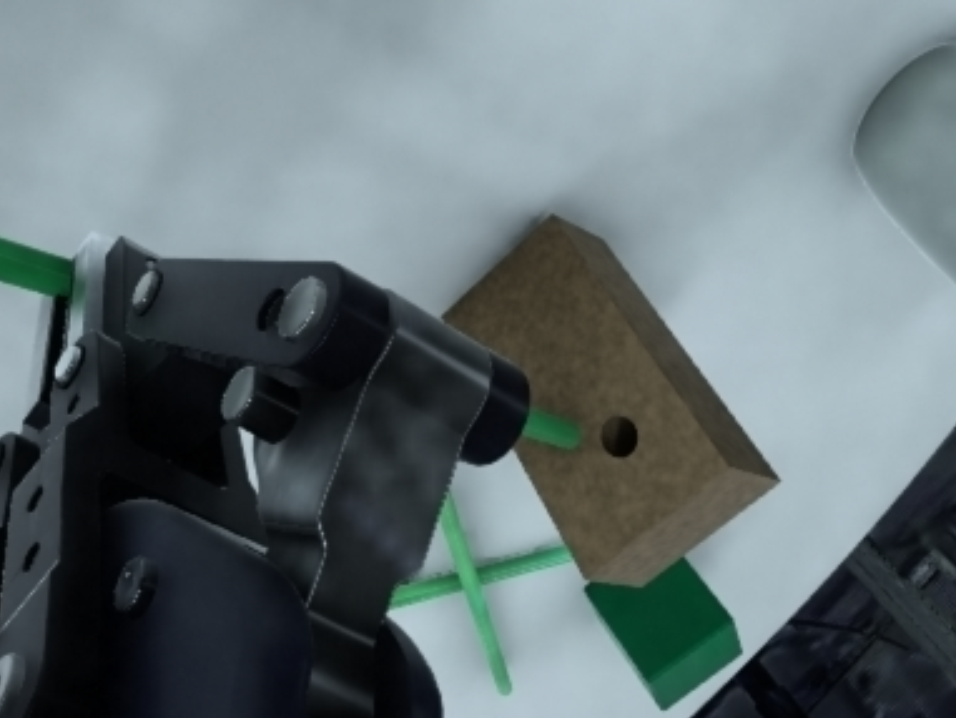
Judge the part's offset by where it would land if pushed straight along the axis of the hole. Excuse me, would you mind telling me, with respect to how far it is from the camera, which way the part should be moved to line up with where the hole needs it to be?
Nearer the camera
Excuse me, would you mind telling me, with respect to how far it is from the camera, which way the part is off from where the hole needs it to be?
Too far from the camera
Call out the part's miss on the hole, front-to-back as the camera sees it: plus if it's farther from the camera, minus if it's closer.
+9 mm
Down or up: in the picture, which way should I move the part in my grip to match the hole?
up
